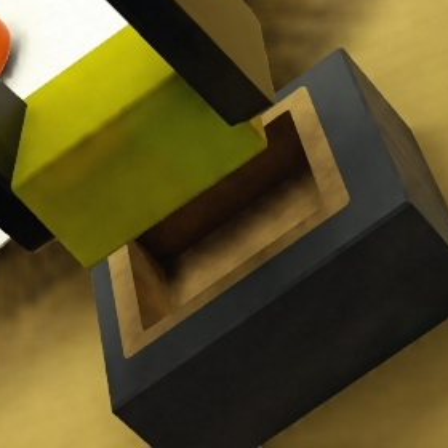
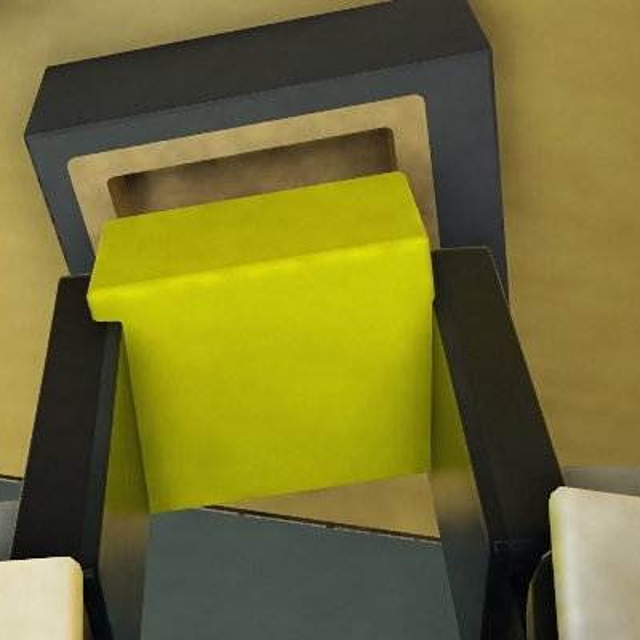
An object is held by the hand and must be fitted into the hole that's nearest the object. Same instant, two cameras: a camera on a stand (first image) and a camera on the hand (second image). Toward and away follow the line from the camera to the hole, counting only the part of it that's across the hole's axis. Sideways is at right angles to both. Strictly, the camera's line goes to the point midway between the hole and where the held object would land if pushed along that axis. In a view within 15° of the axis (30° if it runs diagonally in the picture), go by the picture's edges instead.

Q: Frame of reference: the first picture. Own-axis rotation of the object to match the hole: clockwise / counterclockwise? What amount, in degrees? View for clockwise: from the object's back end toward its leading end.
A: counterclockwise, 1°
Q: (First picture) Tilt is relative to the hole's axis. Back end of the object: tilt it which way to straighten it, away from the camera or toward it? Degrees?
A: Toward the camera, 5°
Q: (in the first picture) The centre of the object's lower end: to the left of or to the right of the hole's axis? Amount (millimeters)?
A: right, 0.3 mm
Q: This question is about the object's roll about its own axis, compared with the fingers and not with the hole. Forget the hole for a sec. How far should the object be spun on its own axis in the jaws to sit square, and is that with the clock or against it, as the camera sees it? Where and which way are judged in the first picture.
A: 6 degrees with the clock
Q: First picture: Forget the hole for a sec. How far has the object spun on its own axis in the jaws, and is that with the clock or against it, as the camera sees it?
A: 6 degrees against the clock
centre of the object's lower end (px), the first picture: (172, 166)
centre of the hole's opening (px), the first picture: (218, 216)
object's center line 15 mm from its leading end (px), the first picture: (108, 93)
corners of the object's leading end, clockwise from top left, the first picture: (86, 183), (252, 67), (270, 148), (87, 273)
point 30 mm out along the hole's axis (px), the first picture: (90, 84)
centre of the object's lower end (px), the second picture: (272, 303)
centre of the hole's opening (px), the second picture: (268, 254)
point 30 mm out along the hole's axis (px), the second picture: (279, 417)
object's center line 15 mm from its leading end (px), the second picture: (277, 375)
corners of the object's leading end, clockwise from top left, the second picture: (102, 218), (404, 167), (428, 381), (156, 424)
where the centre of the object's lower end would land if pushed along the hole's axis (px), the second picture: (269, 250)
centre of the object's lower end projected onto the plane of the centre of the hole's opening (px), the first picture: (218, 214)
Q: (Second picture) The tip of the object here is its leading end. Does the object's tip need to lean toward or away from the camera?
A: It needs to lean toward the camera.
